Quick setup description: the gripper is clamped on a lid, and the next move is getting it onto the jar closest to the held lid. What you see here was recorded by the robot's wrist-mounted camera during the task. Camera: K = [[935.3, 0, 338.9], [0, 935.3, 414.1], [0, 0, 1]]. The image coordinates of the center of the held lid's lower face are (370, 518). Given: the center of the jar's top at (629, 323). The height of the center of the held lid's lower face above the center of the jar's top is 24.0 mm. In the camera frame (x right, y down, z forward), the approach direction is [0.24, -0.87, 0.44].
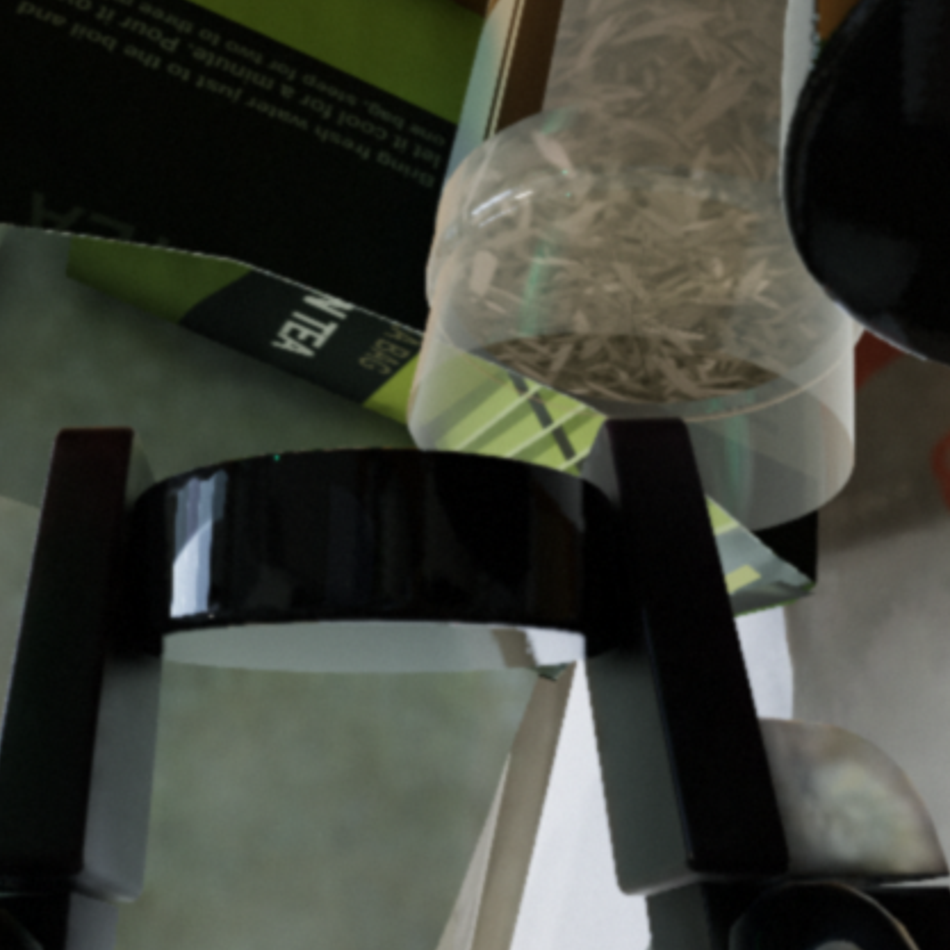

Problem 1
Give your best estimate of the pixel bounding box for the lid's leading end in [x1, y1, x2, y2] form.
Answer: [133, 446, 610, 563]
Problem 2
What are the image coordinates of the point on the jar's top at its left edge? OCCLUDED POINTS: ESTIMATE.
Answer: (422, 290)
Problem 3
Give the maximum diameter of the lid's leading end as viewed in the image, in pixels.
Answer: 476 px
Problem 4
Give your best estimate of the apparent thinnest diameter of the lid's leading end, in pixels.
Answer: 117 px
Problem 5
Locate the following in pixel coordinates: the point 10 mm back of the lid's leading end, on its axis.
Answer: (371, 622)
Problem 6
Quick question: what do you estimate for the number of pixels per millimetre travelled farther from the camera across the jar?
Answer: 5.9
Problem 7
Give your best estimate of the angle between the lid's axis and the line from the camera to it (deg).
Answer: 76 deg
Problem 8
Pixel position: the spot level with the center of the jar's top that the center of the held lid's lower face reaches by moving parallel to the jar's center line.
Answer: (420, 315)
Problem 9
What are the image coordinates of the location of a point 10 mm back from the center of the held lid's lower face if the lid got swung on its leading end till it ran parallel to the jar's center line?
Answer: (346, 617)
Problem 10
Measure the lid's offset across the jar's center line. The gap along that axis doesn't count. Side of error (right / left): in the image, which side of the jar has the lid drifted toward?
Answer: Left
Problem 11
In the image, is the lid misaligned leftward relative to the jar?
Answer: Yes
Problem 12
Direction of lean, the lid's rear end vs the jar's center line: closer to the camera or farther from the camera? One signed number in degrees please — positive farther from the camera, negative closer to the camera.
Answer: 8
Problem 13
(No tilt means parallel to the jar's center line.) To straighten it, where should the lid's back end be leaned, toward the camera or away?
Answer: It should be leaned toward the camera.
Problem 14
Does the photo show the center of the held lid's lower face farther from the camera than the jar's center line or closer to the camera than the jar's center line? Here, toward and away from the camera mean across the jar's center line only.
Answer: Farther
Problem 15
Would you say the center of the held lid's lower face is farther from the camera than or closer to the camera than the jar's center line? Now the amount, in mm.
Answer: Farther, 5 mm
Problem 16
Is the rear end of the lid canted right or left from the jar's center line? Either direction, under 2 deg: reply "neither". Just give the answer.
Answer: Right
